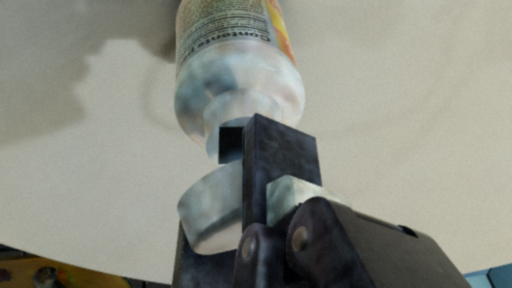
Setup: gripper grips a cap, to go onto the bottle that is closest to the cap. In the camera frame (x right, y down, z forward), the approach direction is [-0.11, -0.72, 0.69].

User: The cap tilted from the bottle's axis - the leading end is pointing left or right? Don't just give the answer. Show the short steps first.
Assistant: Leading end at [237, 188]
10 mm back along its center line: [249, 216]
If it were straight, that would be at [240, 214]
The difference has a component of 9.4 px right
At about 3.34 px/mm, that's 9.4 / 3.34 = 2.8 mm
Its rear end leans asin(2.8 / 10) = 16° that way, so its leading end points left
So: left
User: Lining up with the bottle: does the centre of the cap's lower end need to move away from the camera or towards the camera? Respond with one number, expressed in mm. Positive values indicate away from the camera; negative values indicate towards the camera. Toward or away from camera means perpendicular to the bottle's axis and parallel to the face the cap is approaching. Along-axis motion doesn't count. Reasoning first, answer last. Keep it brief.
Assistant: Leading end at [237, 188], bottle at [245, 145]
Gap along the axis ≈ 32.7 mm
Pushed straight on, it lands at [229, 117]
Its miss has a component of 30.0 px towards the camera
Scale that way ≈ 1.89 px/mm
Offset = 30.0 / 1.89 = 15.9 mm
So: +15.9
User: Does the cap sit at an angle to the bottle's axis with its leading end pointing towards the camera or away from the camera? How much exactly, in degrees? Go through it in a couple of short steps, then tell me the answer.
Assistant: If it were straight, the cap would be seen about 52° from end-on
It's seen about 68° from end-on
Its rear end leans 68 - 52 = 16° away from the camera, so its leading end points towards the camera
So: 16° towards
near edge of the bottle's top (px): [242, 116]
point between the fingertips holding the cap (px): [242, 169]
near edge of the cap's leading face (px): [238, 159]
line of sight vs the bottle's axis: 47°
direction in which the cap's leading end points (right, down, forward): [-0.40, -0.81, 0.44]
